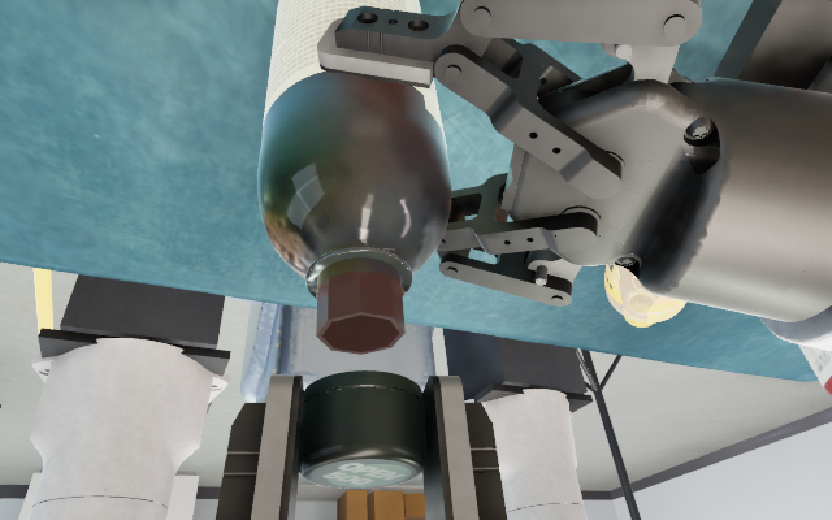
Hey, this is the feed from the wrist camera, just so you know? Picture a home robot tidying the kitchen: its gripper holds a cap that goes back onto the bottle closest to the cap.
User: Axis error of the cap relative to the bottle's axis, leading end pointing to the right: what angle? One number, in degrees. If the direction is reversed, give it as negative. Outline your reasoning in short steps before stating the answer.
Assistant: Leading end at (363, 395)
10 mm back along its center line: (363, 435)
If it were straight, that would be at (364, 435)
The difference has a component of 1.1 px to the left
At about 4.23 px/mm, that's 1.1 / 4.23 = 0.3 mm
Its tail end leans asin(0.3 / 10) = 2° that way, so its leading end points to the right
So: 2

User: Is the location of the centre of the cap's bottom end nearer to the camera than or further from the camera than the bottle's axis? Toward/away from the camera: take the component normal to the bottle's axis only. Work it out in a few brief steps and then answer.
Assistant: Leading end at (363, 395), bottle at (361, 335)
Gap along the axis ≈ 19.8 mm
Pushed straight on, it lands at (361, 325)
Its miss has a component of 9.3 px nearer to the camera
Scale that way ≈ 1.76 px/mm
Offset = 9.3 / 1.76 = 5.3 mm
So: nearer
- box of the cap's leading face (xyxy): [302, 369, 422, 416]
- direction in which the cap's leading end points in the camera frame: [-0.06, -0.80, 0.60]
